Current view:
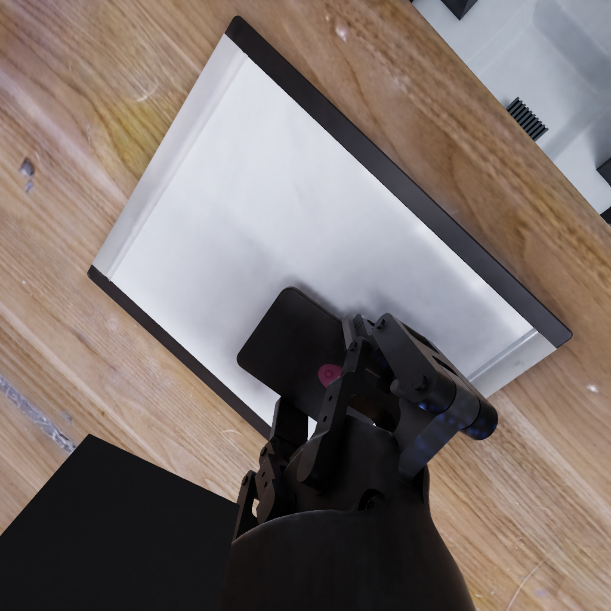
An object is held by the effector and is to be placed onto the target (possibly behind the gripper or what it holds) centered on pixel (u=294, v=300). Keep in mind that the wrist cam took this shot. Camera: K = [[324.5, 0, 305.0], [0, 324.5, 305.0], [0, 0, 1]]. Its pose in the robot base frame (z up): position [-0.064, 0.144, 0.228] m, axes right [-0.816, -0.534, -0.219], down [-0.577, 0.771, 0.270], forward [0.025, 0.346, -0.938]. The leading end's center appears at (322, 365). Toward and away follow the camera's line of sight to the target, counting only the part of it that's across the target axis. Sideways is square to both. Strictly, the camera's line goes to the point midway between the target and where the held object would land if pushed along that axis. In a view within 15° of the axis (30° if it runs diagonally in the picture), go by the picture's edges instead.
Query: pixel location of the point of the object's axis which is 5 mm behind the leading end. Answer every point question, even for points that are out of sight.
(321, 369)
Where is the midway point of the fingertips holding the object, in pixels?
(323, 367)
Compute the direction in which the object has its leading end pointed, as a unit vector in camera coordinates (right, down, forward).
[0.18, -0.28, 0.94]
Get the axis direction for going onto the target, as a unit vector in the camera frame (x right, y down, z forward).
[0.22, -0.27, 0.94]
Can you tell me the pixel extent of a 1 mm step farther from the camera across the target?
1.3
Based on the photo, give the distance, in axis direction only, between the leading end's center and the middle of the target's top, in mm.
27.6
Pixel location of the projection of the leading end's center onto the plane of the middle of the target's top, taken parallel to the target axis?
(328, 348)
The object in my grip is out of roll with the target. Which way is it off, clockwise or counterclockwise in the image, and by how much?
Counterclockwise, by 7°.
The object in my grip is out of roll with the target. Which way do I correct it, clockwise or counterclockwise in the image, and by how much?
Clockwise, by 7°.
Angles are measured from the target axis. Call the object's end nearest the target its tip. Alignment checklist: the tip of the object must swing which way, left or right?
right
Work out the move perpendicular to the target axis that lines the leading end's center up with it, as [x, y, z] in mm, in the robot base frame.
[39.9, -15.2, 0.0]
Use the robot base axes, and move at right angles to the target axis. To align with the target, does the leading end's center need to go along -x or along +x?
+x
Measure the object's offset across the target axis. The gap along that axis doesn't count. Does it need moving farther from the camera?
No.
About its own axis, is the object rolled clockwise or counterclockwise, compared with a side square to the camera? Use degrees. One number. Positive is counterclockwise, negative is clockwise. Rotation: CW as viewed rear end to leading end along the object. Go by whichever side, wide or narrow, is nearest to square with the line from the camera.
-21
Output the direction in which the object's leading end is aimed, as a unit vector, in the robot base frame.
[0.04, 0.02, -1.00]
